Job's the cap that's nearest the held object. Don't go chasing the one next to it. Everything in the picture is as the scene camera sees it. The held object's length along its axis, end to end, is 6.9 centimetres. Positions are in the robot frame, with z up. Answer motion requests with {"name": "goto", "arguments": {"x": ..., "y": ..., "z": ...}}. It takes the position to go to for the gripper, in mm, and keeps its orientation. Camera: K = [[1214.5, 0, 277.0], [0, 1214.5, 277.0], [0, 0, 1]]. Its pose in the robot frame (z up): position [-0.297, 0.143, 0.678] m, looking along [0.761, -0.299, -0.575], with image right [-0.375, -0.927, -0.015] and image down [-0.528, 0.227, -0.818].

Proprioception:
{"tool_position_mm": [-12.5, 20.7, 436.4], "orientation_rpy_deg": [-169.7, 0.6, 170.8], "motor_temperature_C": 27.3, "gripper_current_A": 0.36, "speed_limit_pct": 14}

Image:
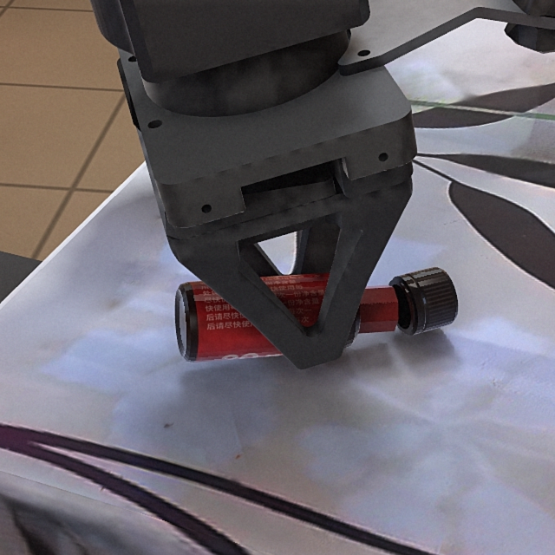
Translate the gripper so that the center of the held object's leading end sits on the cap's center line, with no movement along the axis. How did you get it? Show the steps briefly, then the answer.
Now at [-12.5, 20.7, 436.4]
Move by [-0.2, 0.0, -0.3]
x: -12.5 - 0.2 = -12.7
y: 20.7 + 0.0 = 20.7
z: 436.4 - 0.3 = 436.1
So: {"name": "goto", "arguments": {"x": -12.7, "y": 20.7, "z": 436.1}}
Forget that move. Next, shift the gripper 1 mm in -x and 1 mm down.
{"name": "goto", "arguments": {"x": -13.5, "y": 20.7, "z": 435.4}}
